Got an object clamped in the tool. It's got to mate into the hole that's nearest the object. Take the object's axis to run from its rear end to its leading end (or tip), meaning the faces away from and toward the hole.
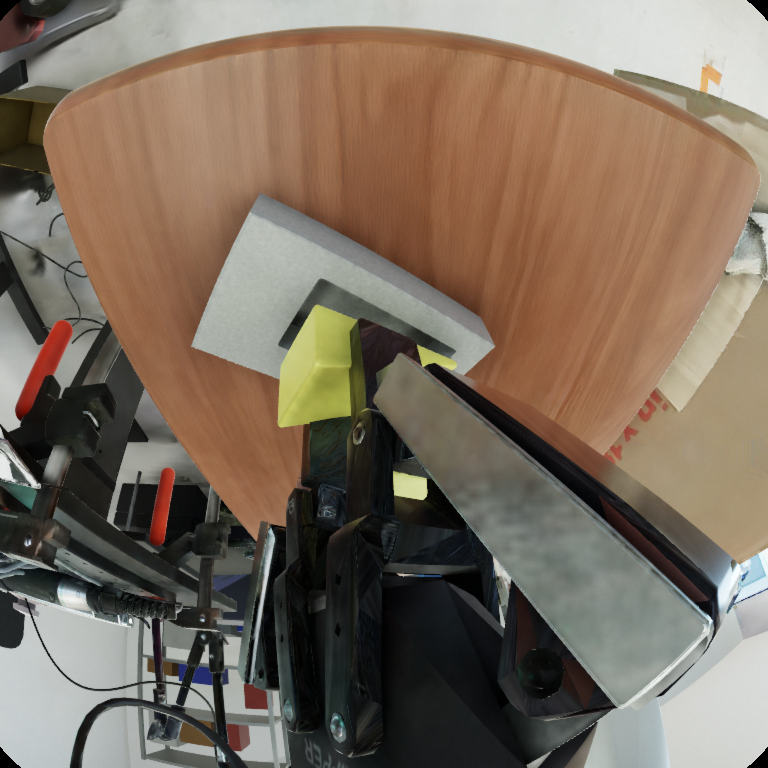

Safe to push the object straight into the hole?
Not yet. Turn the object 3° clockwise, as seen from its rear end. Then slide it straight in.
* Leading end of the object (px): (372, 361)
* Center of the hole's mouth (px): (371, 346)
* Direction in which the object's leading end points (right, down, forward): [-0.16, -0.75, 0.65]
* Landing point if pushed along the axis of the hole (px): (369, 345)
